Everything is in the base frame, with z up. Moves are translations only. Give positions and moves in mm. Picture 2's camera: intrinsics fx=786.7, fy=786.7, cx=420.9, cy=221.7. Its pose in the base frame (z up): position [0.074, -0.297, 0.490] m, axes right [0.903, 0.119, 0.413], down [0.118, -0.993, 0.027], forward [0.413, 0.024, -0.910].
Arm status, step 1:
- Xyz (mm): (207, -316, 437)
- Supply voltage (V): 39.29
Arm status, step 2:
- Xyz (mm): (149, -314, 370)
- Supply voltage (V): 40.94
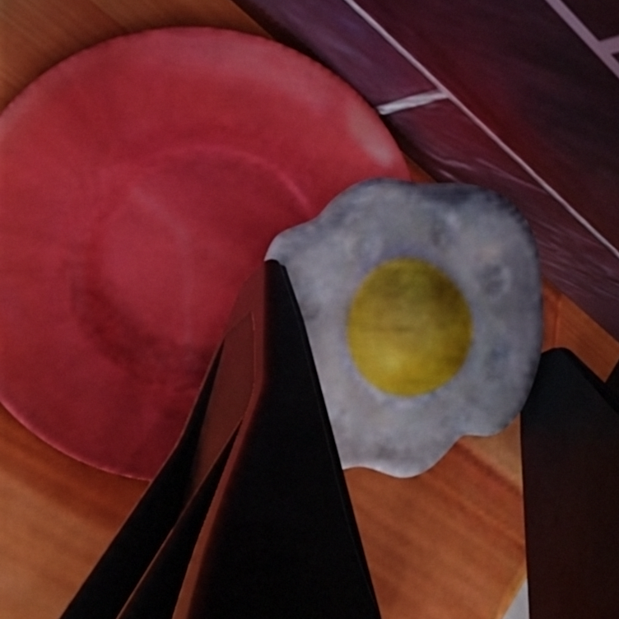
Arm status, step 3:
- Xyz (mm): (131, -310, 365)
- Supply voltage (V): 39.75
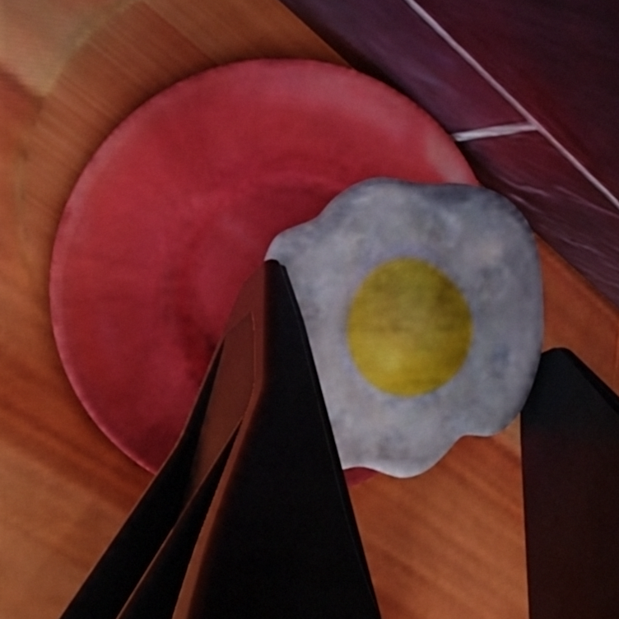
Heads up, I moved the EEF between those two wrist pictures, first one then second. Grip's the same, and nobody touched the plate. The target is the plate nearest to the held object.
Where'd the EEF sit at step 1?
(207, -316, 437)
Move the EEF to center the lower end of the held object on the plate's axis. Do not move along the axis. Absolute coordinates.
(123, -308, 365)
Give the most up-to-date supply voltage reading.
39.75 V
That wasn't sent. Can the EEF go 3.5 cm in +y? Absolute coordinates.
(131, -275, 365)
